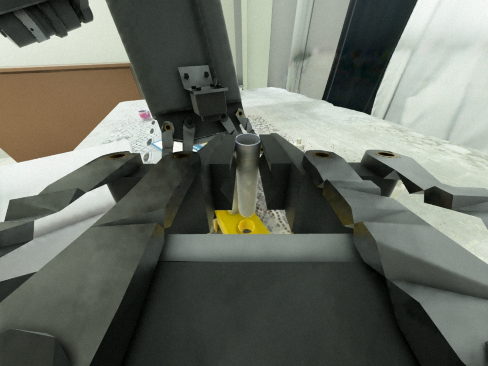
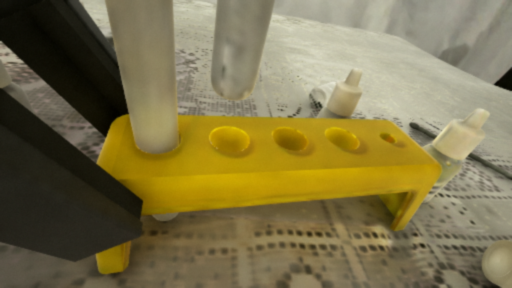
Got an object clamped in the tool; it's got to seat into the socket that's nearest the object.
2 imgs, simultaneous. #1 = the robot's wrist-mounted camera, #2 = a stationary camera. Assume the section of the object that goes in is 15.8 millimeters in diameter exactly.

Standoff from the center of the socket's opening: 19.7 mm
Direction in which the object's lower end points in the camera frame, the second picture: [-0.21, 0.76, 0.61]
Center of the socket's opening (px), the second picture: (229, 138)
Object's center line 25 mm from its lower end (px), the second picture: (243, 18)
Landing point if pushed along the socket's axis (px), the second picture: (225, 136)
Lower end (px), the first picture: (246, 212)
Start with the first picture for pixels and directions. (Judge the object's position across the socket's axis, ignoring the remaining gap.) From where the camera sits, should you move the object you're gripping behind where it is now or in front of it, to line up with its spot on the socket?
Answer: In front
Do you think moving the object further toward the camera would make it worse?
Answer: No
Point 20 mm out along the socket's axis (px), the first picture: (246, 214)
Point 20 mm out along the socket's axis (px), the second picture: (235, 95)
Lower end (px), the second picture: (231, 93)
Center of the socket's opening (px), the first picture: (246, 226)
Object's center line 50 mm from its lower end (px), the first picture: (247, 171)
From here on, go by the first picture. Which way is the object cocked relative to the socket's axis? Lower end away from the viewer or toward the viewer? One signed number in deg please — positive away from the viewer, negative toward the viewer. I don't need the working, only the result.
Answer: 2
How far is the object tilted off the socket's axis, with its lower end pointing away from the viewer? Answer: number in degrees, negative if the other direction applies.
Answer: 2
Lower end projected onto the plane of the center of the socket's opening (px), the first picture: (247, 224)
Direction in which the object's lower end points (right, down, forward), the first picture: [0.00, 0.74, 0.67]
